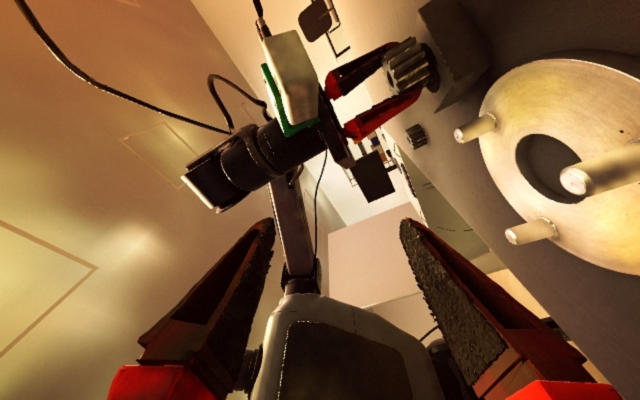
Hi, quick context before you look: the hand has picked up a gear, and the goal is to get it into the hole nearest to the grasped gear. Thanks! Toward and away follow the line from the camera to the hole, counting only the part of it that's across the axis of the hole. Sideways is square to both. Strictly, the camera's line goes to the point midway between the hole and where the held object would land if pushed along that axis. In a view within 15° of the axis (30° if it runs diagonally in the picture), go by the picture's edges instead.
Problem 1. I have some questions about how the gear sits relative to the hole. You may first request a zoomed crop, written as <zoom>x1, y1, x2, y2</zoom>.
<zoom>350, 0, 510, 160</zoom>
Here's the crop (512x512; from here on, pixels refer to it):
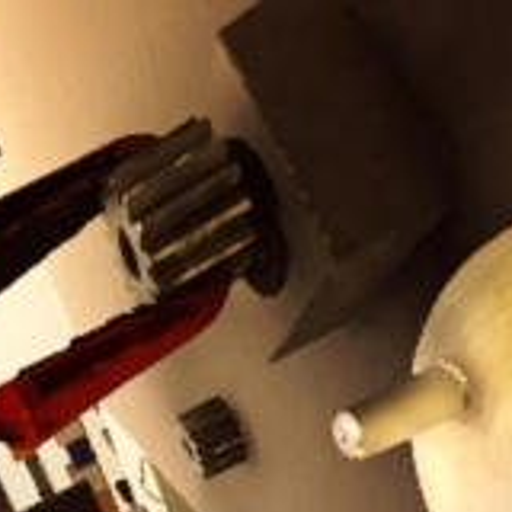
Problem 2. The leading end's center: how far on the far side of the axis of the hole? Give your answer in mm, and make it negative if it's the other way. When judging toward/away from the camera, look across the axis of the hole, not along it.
-8.7
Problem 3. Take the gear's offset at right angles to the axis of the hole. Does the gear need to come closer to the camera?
No.
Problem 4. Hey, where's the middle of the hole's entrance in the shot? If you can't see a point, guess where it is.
(248, 222)
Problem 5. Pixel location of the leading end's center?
(218, 200)
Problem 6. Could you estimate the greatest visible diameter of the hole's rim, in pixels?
167 px
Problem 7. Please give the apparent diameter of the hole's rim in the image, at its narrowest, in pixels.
65 px
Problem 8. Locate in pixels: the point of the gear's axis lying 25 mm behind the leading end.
(130, 253)
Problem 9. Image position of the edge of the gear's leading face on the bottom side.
(243, 276)
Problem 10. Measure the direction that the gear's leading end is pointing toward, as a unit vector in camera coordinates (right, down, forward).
[0.86, -0.40, -0.31]
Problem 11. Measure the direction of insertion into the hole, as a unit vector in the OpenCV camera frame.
[0.86, -0.41, -0.31]
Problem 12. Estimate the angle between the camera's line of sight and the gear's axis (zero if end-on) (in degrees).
72°
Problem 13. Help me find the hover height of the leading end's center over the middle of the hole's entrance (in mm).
8.3 mm
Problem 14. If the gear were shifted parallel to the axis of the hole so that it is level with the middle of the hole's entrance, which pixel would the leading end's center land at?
(249, 180)
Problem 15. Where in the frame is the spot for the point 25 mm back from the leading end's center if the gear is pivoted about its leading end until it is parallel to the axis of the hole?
(131, 254)
